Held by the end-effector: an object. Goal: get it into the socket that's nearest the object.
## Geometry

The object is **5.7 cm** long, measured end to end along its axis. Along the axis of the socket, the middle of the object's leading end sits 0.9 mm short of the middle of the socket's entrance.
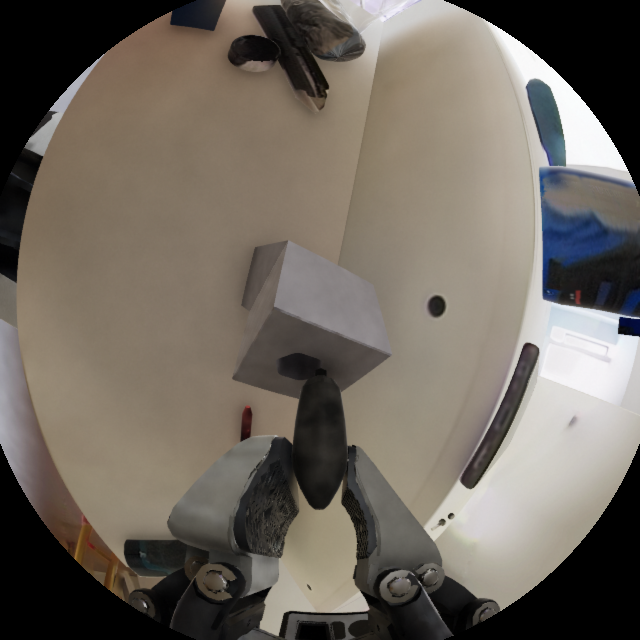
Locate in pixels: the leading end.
[320, 372]
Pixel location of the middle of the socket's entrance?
[299, 367]
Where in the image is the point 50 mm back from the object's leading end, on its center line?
[319, 488]
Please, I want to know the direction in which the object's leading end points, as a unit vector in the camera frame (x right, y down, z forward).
[0.01, -0.57, 0.82]
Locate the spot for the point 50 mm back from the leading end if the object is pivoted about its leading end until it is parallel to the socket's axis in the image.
[322, 492]
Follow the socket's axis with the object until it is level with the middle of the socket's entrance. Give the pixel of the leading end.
[320, 370]
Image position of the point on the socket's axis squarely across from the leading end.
[299, 369]
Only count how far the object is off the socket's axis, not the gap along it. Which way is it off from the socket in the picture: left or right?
Right
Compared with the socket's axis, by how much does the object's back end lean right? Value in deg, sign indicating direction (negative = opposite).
-2
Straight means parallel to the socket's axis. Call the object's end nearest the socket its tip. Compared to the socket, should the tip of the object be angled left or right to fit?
Left.
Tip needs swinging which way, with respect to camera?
Toward the camera.
